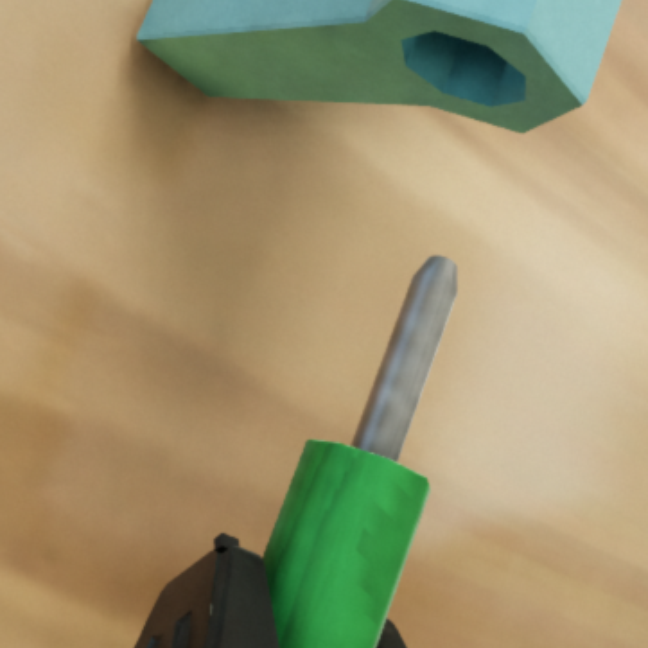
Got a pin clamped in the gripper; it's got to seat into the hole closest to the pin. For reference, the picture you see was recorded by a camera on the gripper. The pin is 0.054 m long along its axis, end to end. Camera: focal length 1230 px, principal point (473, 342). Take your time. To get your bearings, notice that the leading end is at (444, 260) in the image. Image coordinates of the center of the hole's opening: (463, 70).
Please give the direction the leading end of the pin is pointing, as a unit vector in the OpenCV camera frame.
[0.32, -0.91, 0.27]
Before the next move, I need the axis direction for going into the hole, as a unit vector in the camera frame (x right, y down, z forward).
[0.32, -0.92, 0.24]
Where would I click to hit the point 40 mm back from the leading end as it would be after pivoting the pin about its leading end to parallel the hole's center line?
(313, 620)
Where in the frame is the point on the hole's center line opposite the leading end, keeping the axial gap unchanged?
(404, 230)
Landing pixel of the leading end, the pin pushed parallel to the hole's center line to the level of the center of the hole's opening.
(499, 106)
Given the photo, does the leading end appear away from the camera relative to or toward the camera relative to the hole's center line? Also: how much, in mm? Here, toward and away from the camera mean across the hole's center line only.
away, 5.2 mm
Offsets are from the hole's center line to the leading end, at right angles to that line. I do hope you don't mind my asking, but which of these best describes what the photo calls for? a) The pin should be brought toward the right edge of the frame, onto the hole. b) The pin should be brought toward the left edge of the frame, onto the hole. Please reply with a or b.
b
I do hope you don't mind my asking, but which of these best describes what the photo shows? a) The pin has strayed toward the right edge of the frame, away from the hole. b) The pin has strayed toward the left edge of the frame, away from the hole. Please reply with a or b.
a
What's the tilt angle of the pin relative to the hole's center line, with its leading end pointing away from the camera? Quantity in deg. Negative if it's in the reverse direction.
2
